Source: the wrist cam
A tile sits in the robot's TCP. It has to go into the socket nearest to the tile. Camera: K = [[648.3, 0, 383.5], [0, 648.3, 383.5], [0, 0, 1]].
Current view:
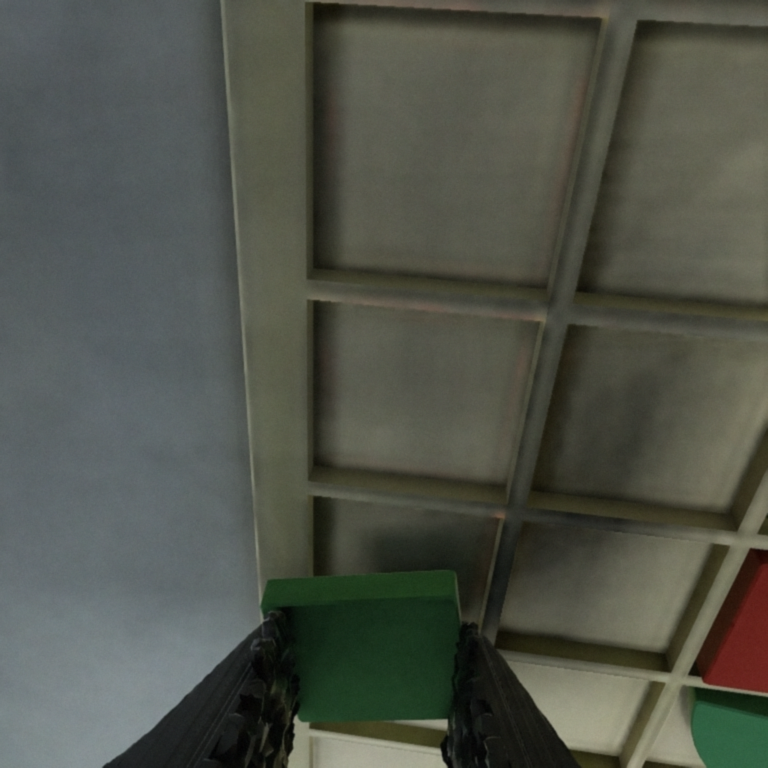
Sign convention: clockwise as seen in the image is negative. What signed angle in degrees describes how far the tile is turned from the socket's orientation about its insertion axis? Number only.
11
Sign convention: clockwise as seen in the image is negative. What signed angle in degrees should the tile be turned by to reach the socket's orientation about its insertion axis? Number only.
-11
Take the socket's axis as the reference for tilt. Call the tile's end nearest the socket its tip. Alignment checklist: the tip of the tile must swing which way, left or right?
right
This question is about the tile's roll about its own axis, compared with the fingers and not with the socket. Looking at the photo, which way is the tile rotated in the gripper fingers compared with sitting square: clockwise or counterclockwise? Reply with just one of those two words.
counterclockwise
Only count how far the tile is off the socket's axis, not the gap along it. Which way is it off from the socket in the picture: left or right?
Left
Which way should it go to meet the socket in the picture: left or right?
Right
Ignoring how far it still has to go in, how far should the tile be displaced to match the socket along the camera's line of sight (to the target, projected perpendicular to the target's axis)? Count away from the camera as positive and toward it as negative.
-6 mm
